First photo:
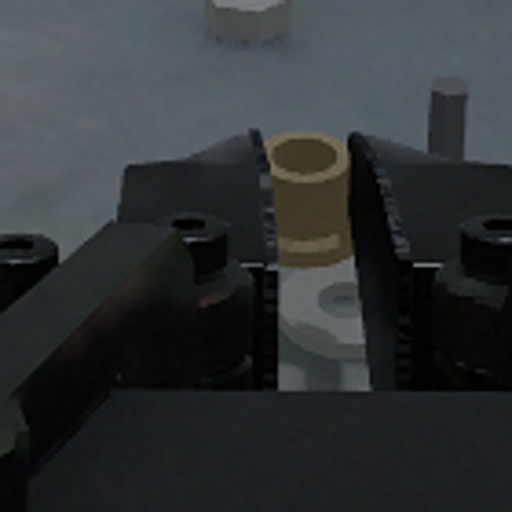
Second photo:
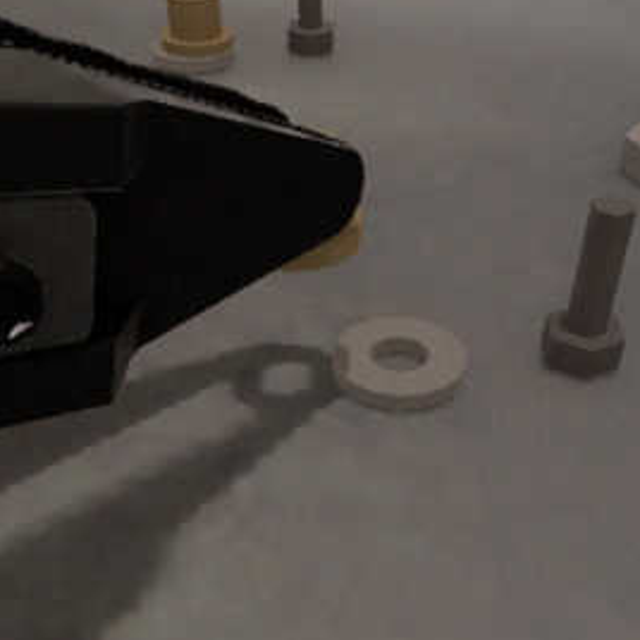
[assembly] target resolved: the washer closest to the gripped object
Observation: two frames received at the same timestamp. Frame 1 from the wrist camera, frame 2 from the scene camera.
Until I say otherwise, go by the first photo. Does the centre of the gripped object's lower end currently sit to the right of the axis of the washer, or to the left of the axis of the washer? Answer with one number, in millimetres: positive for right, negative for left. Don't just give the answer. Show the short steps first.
Bottom at (302, 229), washer at (347, 300)
Gap along the axis ≈ 15.9 mm
Pushed straight on, it lands at (298, 357)
Its miss has a component of 47.0 px left
Scale that way ≈ 9.03 px/mm
Offset = 47.0 / 9.03 = 5.2 mm
=> -5.2
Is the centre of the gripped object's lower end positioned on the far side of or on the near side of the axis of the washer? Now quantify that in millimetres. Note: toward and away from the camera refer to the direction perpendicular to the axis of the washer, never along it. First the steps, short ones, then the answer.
The first photo: bottom at (302, 229), washer at (347, 300)
The second photo: bottom at (296, 236), washer at (399, 354)
Let g be the gap along the axis, d the offset away from the first photo's camera, and s the offset to the right in the first photo
s ≈ -5.2 mm
In the first photo it looks 6.9 mm out along the axis: 0.82 g + 0.57 d + 0.01 s = 6.9
In the second photo it looks -11.3 mm across the axis (right is positive): 0.73 d + 0.68 s = -11.3
Solving: g = 15.9 mm, d = -10.6 mm
=> Near side, 10.6 mm
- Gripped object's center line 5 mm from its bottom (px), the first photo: (303, 188)
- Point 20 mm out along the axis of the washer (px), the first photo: (354, 145)
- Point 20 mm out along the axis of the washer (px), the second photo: (409, 187)
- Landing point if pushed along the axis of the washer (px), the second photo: (300, 365)
